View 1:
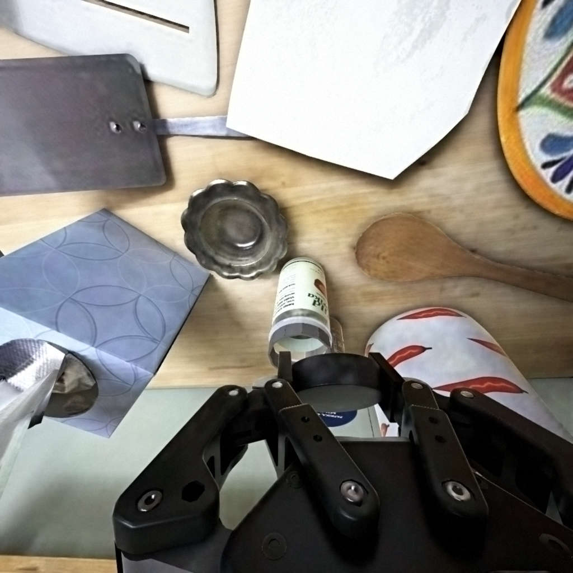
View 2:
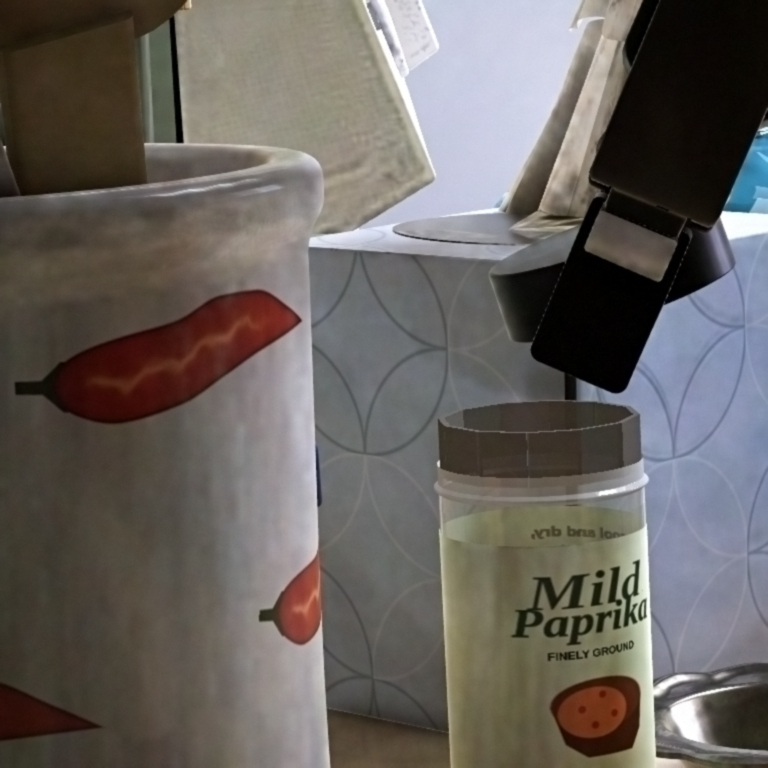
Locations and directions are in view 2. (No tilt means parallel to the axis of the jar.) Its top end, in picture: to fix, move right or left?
right
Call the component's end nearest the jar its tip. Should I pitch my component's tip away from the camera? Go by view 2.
No.
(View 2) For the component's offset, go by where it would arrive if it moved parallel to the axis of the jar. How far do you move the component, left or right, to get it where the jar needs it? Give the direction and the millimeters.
19.4 mm left
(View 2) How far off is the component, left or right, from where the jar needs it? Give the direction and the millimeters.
19.4 mm right
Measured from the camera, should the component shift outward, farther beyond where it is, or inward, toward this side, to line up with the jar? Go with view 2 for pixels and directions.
Outward
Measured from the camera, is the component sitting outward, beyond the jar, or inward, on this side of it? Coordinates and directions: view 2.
Inward
